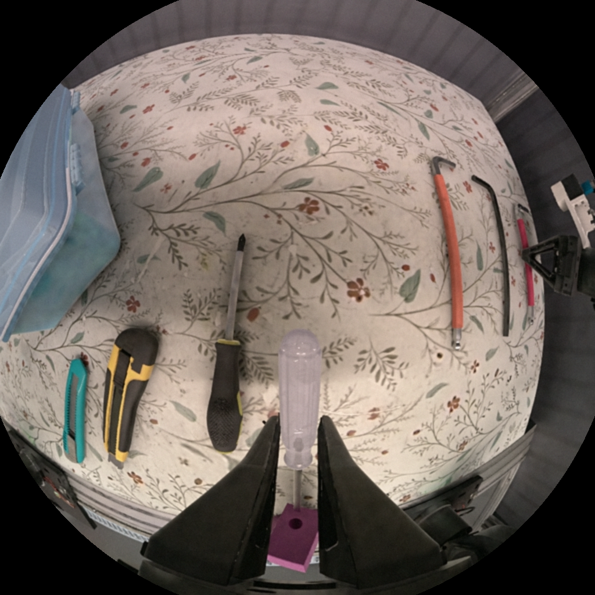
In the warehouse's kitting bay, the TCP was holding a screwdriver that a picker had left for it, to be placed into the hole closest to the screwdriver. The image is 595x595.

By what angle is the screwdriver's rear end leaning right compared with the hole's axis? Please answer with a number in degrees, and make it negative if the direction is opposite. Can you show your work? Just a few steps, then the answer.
Leading end at [297, 511]
50 mm back along its center line: [297, 480]
If it were straight, that would be at [292, 481]
The difference has a component of 5.2 px right
At about 1.75 px/mm, that's 5.2 / 1.75 = 3.0 mm
Its rear end leans asin(3.0 / 50) = 3° that way, so its leading end points left
Answer: 3
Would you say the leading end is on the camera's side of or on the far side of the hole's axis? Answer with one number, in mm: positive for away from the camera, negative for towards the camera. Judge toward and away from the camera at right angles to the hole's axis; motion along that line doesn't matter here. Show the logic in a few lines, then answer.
Leading end at [297, 511], hole at [295, 523]
Gap along the axis ≈ 11.2 mm
Pushed straight in, it lands at [297, 516]
Its miss has a component of 7.3 px away from the camera
Scale that way ≈ 1.06 px/mm
Offset = 7.3 / 1.06 = 6.9 mm
Answer: 6.9
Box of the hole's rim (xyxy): [288, 518, 302, 529]
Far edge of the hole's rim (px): [294, 518]
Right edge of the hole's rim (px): [302, 522]
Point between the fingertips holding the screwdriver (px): [298, 427]
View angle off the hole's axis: 19°
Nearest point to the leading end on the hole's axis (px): [294, 519]
